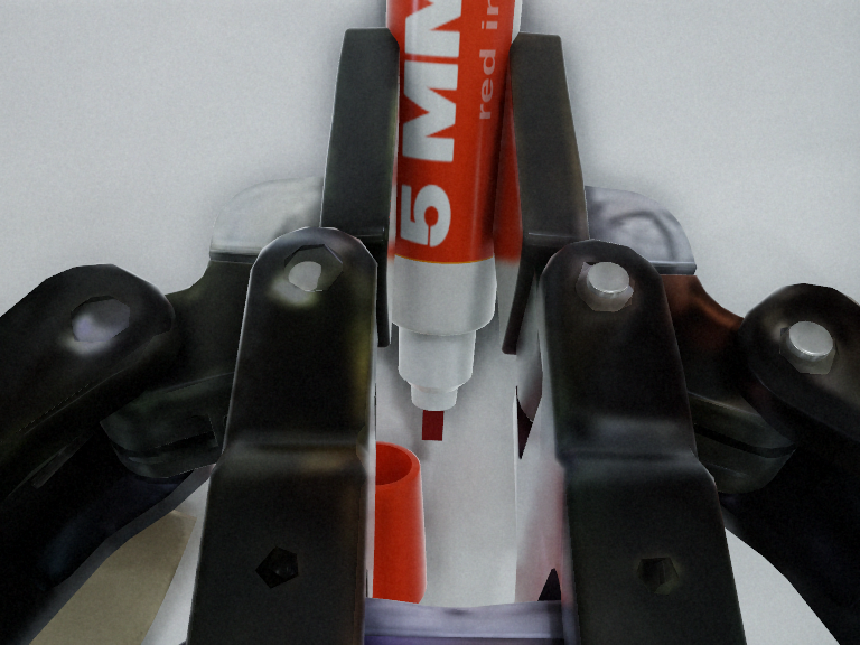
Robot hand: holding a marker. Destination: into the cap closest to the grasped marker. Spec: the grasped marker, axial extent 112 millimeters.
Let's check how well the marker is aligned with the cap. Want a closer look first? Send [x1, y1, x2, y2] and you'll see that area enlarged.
[310, 310, 590, 590]
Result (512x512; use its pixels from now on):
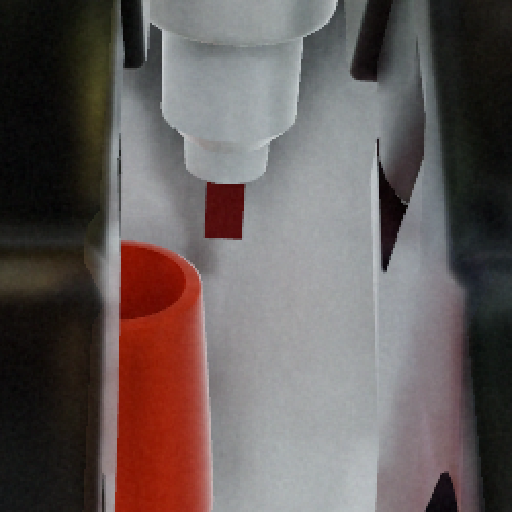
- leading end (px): [222, 229]
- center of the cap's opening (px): [115, 281]
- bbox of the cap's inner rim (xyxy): [44, 245, 185, 320]
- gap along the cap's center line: 4.3 mm
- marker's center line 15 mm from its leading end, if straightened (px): [229, 68]
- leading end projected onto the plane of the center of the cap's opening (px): [221, 272]
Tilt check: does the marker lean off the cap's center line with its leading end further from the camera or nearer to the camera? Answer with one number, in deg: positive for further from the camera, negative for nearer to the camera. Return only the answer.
0.4
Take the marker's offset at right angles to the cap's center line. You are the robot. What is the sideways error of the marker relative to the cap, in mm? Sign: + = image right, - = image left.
+9.0 mm
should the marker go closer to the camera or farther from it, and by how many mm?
closer to the camera, 1.7 mm
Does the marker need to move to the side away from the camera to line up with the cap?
No
